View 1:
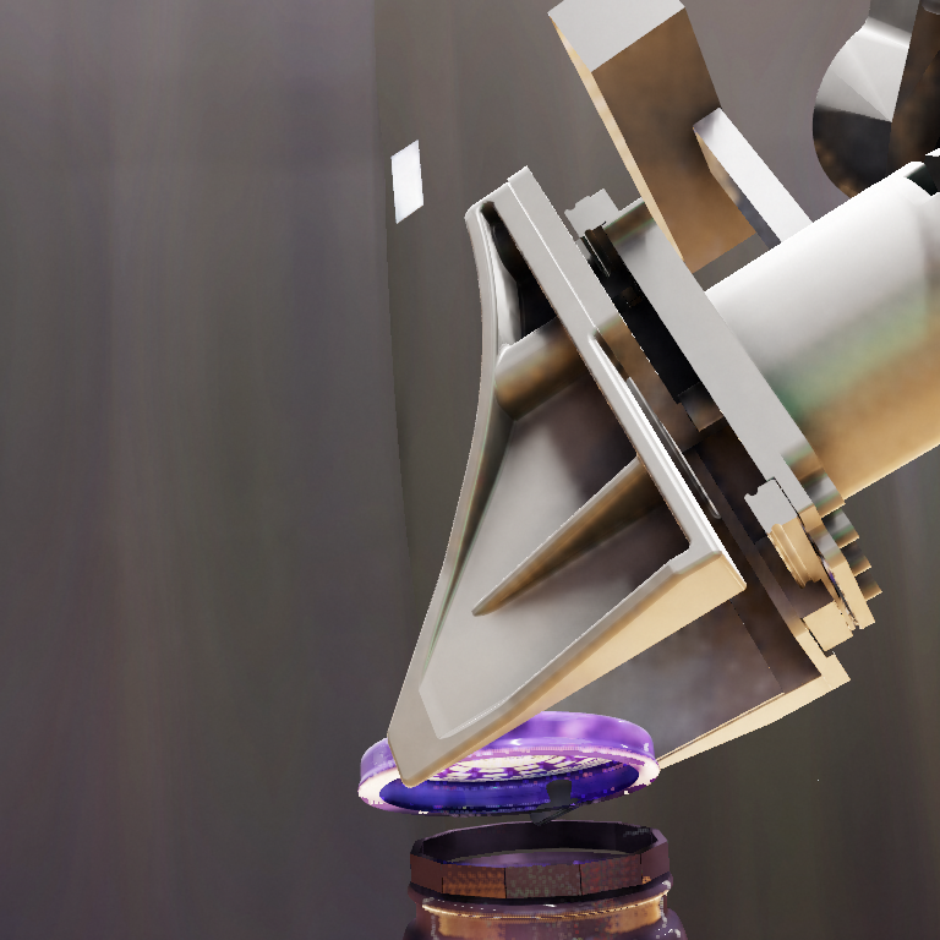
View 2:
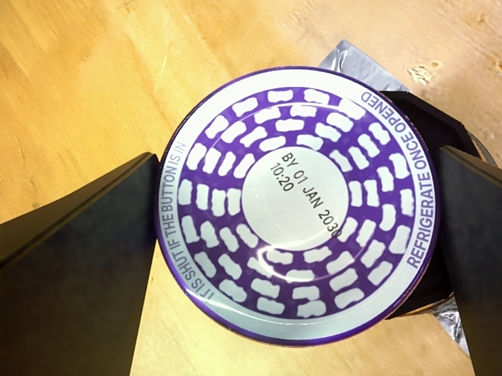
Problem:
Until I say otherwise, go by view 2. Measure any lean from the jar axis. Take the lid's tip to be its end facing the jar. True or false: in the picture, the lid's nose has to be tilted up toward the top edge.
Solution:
True

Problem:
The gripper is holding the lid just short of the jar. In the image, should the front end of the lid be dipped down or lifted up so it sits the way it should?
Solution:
up

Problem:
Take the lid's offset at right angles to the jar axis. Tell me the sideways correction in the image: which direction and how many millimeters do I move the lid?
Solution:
Right, 15.7 mm

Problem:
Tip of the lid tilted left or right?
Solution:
Left

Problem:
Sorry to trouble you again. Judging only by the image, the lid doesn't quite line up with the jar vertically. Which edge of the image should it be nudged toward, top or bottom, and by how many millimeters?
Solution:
Top, 0.7 mm

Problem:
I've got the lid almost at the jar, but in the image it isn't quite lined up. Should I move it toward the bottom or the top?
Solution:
top

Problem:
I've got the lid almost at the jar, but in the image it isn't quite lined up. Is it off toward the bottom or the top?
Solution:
bottom
